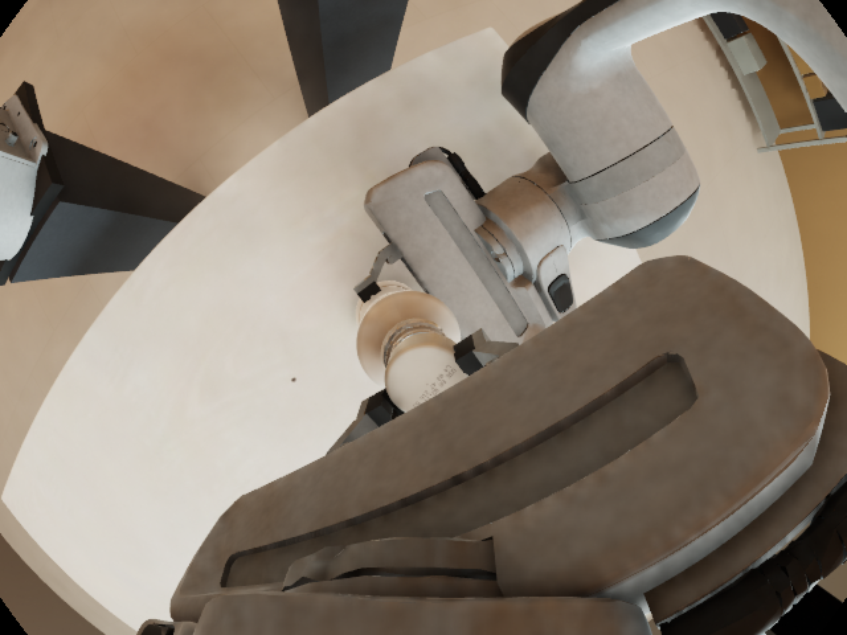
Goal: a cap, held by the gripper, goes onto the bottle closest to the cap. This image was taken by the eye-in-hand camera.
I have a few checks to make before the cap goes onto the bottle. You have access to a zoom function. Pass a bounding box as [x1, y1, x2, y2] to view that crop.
[360, 290, 510, 440]
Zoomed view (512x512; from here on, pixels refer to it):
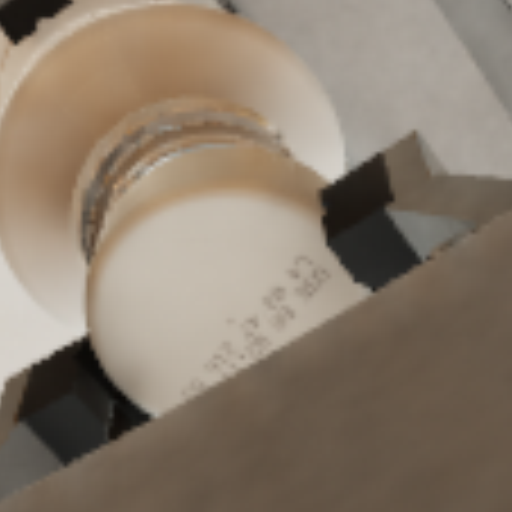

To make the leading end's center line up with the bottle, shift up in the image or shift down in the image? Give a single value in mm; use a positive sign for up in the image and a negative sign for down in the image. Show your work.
Leading end at (234, 276), bottle at (212, 244)
Gap along the axis ≈ 17.2 mm
Pushed straight on, it lands at (210, 242)
Its miss has a component of 2.3 px up in the image
Scale that way ≈ 6.29 px/mm
Offset = 2.3 / 6.29 = 0.4 mm
Answer: -0.4

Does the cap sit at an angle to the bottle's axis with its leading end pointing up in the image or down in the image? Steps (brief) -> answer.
Leading end at (234, 276)
10 mm back along its center line: (230, 309)
If it were straight, that would be at (250, 299)
The difference has a component of 9.7 px down in the image
At about 7.19 px/mm, that's 9.7 / 7.19 = 1.3 mm
Its rear end leans asin(1.3 / 10) = 7° that way, so its leading end points up in the image
Answer: Up

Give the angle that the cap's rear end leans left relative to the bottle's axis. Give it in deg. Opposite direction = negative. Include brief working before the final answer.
Leading end at (234, 276)
10 mm back along its center line: (230, 309)
If it were straight, that would be at (250, 299)
The difference has a component of 19.7 px left
At about 7.57 px/mm, that's 19.7 / 7.57 = 2.6 mm
Its rear end leans asin(2.6 / 10) = 15° that way, so its leading end points right
Answer: 15

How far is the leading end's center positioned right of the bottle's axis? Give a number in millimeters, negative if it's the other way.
-0.4
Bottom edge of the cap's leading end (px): (234, 395)
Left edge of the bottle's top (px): (102, 250)
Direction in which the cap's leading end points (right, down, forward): [0.07, -0.29, 0.95]
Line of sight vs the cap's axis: 26°
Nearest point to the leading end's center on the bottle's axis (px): (236, 279)
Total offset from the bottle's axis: 0.5 mm
